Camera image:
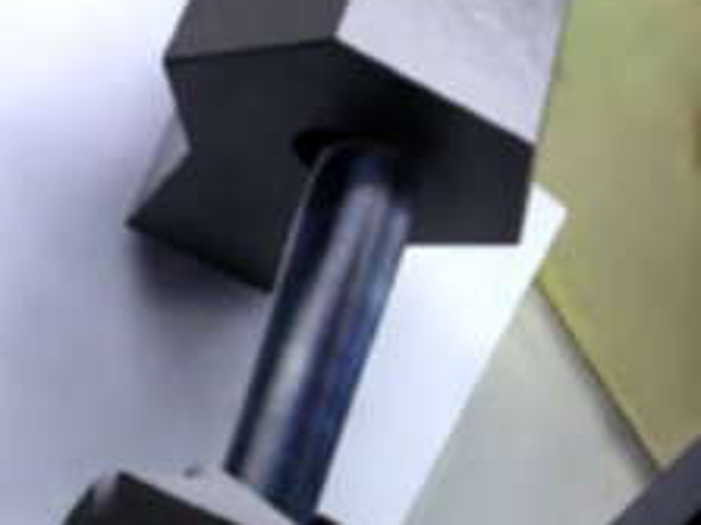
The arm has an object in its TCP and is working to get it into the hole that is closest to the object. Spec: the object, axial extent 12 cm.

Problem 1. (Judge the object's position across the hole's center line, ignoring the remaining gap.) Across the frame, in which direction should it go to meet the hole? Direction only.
left
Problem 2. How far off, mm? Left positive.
-4.0 mm
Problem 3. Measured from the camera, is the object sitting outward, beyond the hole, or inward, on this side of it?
Inward
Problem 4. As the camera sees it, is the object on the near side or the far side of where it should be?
the near side
